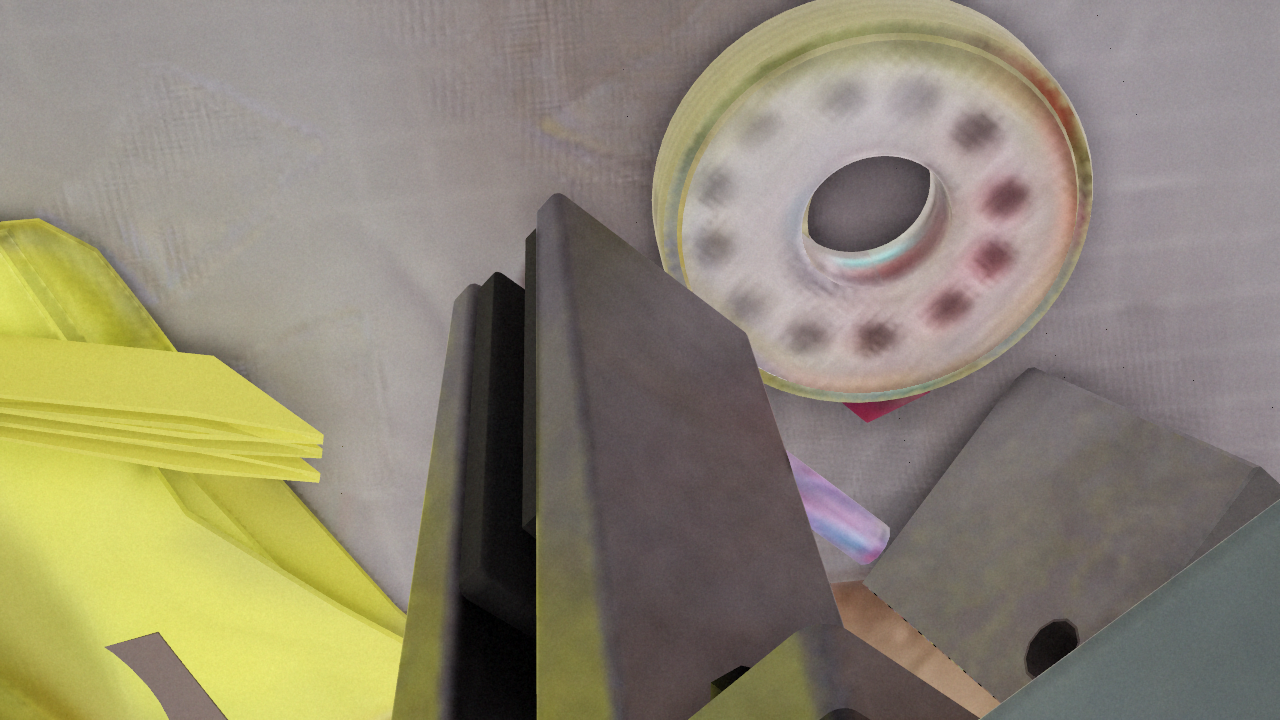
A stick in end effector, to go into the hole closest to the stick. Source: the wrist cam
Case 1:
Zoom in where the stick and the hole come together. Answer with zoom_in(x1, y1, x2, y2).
zoom_in(730, 260, 1190, 720)
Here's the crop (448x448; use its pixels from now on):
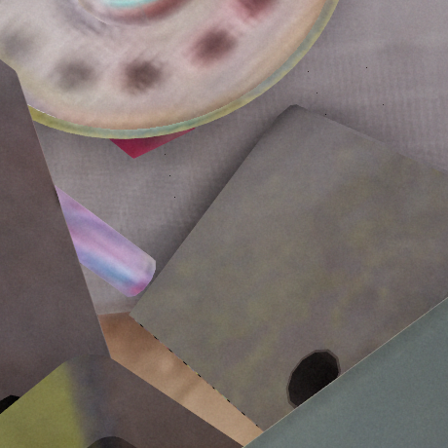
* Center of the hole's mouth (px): (312, 380)
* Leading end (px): (139, 277)
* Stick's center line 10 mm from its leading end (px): (85, 237)
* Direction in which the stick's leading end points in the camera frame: [0.75, 0.55, 0.37]
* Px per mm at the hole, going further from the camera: 5.3
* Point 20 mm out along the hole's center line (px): (214, 307)
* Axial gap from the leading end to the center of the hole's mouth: 29.0 mm
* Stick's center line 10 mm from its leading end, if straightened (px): (85, 237)
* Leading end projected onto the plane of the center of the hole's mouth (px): (284, 382)
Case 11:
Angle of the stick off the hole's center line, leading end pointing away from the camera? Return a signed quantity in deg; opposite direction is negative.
-1
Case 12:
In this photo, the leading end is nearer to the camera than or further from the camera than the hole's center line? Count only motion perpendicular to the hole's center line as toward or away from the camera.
Further
